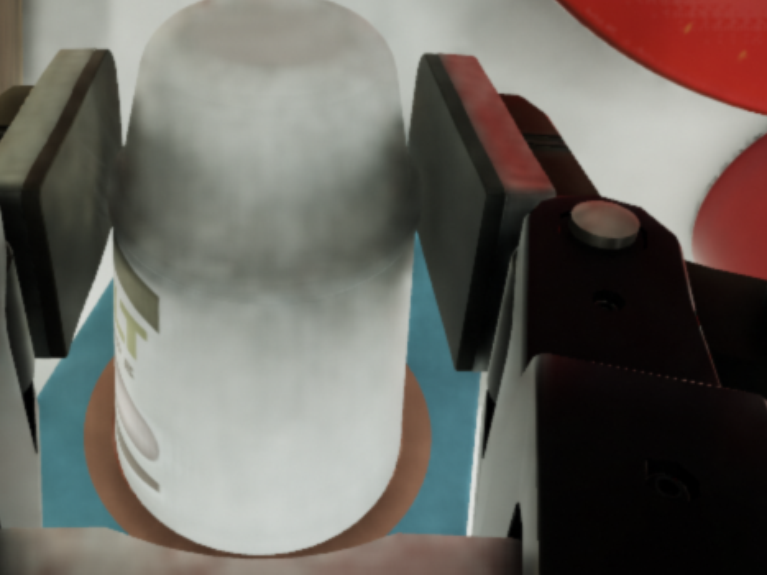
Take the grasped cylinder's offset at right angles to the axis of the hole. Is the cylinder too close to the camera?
Yes.
